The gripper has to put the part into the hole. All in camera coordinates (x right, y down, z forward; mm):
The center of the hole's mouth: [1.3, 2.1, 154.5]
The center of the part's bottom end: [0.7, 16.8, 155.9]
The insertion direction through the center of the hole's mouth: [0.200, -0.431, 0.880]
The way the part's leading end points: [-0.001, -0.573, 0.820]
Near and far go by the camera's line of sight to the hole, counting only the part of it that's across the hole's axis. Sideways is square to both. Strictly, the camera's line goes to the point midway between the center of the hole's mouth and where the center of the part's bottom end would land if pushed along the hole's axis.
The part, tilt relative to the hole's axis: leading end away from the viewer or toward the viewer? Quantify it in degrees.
toward, 5 deg
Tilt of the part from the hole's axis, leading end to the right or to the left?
left
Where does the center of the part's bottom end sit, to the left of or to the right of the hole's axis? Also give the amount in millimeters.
right, 4.9 mm
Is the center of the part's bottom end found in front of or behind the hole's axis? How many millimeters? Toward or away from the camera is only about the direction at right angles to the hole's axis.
behind, 13.0 mm
